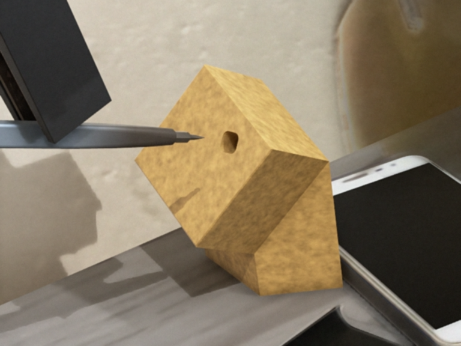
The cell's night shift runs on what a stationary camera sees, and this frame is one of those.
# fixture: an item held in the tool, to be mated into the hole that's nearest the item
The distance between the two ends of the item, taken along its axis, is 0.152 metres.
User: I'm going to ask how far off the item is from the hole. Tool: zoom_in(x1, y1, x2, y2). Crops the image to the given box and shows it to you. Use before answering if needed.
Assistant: zoom_in(120, 30, 310, 220)
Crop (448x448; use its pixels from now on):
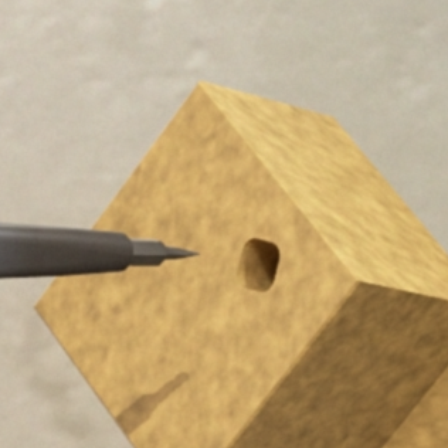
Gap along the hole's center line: 28.1 mm
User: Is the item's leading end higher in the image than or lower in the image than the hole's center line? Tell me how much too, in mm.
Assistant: 0.2 mm lower
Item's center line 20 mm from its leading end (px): (94,251)
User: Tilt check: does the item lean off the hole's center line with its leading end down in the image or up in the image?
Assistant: Up
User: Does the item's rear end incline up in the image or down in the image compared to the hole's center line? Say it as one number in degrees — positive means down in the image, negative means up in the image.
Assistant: +8
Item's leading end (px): (195,253)
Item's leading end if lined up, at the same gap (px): (144,241)
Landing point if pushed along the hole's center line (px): (308,277)
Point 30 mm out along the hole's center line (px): (136,239)
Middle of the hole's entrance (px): (258,265)
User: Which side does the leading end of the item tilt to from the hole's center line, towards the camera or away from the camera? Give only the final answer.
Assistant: Towards
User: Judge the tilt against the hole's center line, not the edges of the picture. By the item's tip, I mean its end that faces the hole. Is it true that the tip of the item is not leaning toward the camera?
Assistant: No
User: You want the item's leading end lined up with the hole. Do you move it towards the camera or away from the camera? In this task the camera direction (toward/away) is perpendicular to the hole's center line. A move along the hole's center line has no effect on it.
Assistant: Away
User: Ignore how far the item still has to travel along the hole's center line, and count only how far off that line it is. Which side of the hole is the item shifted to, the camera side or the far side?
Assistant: The camera side, 11.3 mm.
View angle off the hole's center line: 41°
